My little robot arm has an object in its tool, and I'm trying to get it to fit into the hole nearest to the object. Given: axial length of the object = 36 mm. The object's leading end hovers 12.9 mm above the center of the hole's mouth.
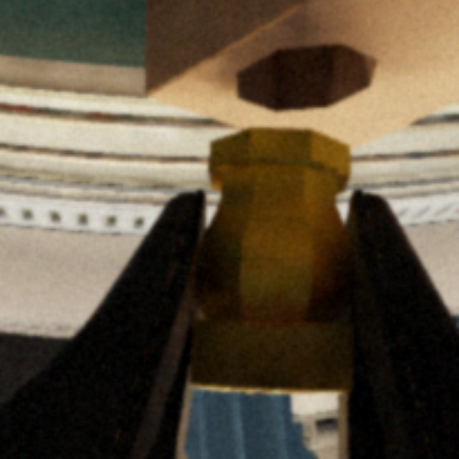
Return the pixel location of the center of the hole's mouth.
(306, 80)
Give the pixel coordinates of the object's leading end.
(279, 153)
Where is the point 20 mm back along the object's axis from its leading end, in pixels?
(274, 282)
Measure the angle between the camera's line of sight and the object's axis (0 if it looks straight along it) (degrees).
69
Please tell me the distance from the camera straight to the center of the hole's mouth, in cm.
11.0 cm
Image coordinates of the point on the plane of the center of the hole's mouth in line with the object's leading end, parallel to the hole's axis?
(271, 78)
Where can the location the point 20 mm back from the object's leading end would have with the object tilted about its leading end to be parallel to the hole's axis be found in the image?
(293, 281)
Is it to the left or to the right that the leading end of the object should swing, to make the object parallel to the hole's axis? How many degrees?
7° left
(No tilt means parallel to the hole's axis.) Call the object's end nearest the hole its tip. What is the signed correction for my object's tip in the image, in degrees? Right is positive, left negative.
-7°
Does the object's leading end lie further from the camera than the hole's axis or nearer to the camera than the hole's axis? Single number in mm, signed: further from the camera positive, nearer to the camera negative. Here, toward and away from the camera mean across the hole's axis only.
-2.2
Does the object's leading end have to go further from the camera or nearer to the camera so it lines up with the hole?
further
